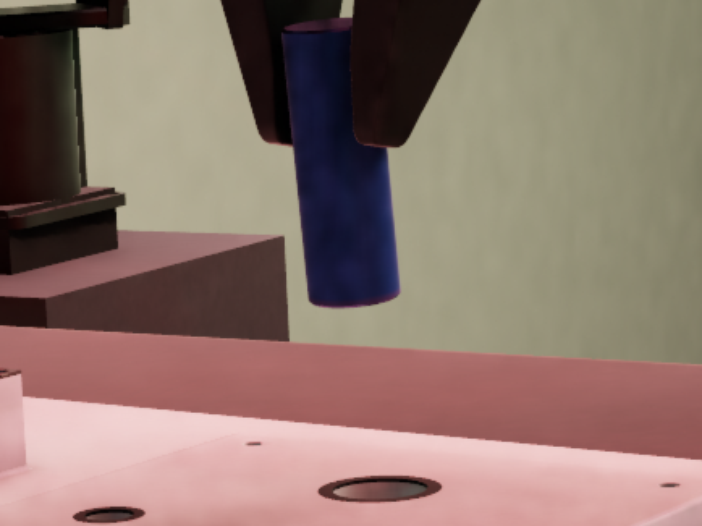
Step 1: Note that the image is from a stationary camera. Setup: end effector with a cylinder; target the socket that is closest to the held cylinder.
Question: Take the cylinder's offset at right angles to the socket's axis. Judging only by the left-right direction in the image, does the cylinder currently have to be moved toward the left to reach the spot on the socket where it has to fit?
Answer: No
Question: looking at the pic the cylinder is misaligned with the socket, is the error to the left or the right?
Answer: to the left
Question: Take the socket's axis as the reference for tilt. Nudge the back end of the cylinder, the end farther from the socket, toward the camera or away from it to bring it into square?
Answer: Away from it
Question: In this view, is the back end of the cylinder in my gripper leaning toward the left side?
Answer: Yes
